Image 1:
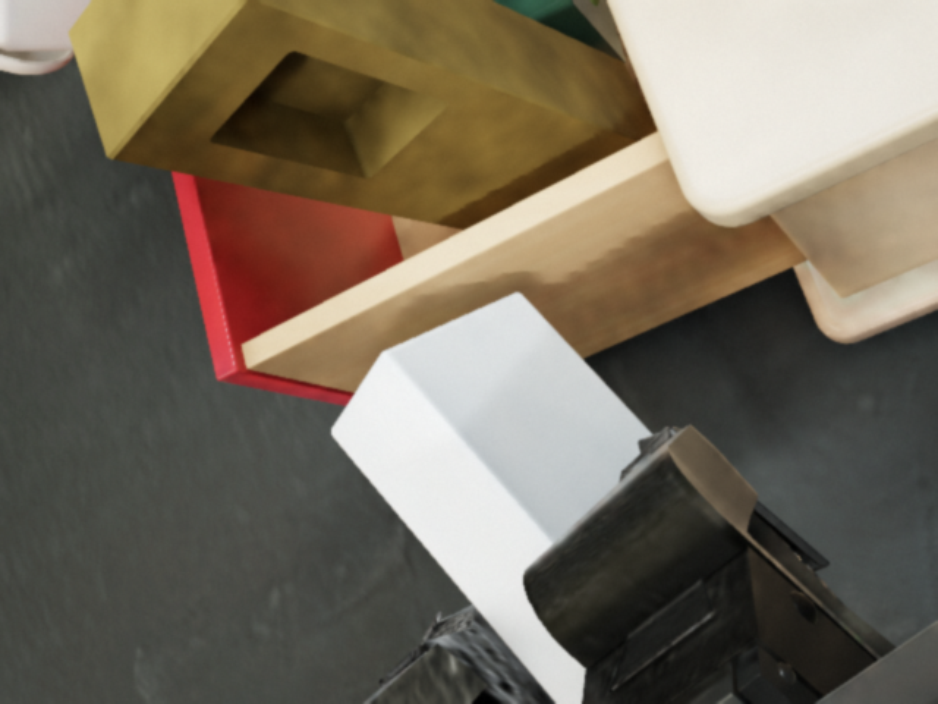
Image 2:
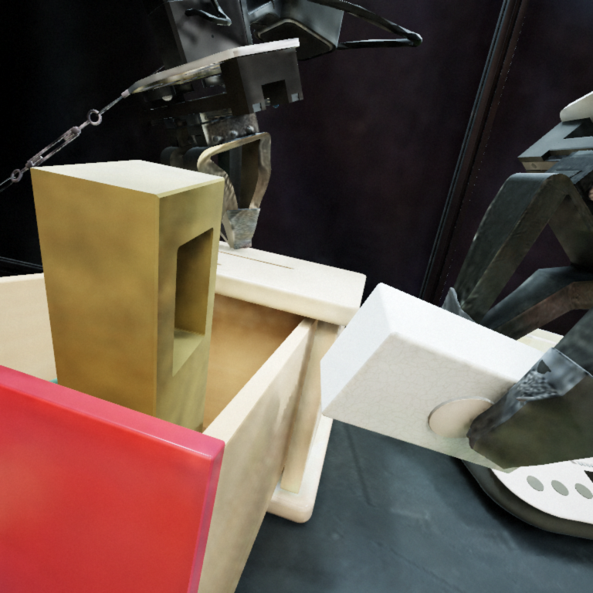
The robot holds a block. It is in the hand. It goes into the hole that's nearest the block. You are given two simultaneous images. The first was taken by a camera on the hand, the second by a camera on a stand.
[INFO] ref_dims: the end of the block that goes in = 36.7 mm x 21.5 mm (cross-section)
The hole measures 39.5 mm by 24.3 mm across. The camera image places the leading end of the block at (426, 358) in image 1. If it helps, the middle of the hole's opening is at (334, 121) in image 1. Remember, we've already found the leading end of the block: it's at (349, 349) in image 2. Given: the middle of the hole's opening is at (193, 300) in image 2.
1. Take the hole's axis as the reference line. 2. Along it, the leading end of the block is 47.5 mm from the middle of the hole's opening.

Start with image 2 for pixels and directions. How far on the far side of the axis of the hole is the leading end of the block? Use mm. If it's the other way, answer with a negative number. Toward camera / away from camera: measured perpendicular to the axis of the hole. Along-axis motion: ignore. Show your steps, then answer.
Image 2: leading end at (349, 349), hole at (193, 300)
Image 1: leading end at (426, 358), hole at (334, 121)
Let g be the gap along the axis, d the offset away from image 2's camera, and s the offset downward in image 2
s ≈ 3.5 mm
In image 2 it looks 44.4 mm out along the axis: 0.94 g + 0.33 d - 0.01 s = 44.4
In image 1 it looks -0.7 mm across the axis (right is positive): 0.99 d + 0.12 s = -0.7
Solving: g = 47.7 mm, d = -1.1 mm
Answer: -1.1

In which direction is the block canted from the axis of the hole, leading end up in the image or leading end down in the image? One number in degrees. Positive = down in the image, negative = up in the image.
-7

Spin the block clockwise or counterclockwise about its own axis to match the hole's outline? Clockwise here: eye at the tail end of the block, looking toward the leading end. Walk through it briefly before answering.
Across its leading end, its midline runs from (319, 386) to (385, 303)
Matched to the hole, that would run from (320, 395) to (382, 296)
So it's rolled about 11° counterclockwise
Answer: clockwise

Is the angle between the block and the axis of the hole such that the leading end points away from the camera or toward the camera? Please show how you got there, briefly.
If it were straight, the block would be seen about 96° from end-on
It's seen about 114° from end-on
Its tail end leans 114 - 96 = 18° away from the camera, so its leading end points toward the camera
Answer: toward

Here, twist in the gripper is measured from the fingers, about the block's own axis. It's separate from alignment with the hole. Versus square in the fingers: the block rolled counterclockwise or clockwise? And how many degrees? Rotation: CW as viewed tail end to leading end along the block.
counterclockwise, 18°

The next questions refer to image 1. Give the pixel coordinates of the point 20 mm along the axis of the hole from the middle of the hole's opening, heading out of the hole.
(371, 212)

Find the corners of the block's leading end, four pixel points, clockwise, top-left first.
(380, 349), (520, 288), (463, 364), (325, 433)

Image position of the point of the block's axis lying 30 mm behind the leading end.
(545, 492)

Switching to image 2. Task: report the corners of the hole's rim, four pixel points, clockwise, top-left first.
(177, 247), (213, 226), (204, 336), (172, 378)

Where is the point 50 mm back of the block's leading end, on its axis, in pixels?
(487, 400)

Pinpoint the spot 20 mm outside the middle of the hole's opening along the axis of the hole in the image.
(258, 315)

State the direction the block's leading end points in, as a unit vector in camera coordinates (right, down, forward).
[-0.91, -0.36, -0.23]

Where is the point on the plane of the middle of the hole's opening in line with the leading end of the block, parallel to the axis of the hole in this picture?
(189, 311)

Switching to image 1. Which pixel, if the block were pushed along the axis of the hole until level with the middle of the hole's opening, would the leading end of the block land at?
(335, 133)

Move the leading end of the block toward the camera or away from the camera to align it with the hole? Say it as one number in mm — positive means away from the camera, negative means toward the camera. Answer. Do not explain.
-3.7

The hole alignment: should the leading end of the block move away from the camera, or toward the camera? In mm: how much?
toward, 3.7 mm
